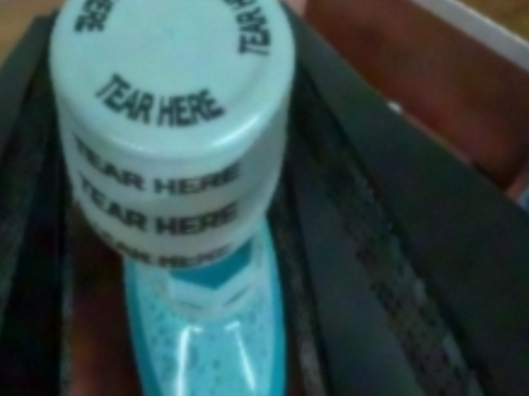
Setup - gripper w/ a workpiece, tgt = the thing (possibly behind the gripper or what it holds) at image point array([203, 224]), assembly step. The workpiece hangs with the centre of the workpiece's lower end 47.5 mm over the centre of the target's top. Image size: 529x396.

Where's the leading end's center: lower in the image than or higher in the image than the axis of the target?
Lower
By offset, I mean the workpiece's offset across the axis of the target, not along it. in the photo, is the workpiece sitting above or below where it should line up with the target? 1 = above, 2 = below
2
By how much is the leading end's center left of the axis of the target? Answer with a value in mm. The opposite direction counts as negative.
6.1
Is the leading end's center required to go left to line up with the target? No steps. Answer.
No
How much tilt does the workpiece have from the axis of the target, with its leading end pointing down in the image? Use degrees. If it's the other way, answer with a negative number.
5.0
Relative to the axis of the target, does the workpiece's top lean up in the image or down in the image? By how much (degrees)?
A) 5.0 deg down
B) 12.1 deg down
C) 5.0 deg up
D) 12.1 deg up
C
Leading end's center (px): x=173, y=156
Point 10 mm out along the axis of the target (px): x=204, y=209
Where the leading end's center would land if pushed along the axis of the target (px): x=175, y=245
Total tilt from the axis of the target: 5.0 deg
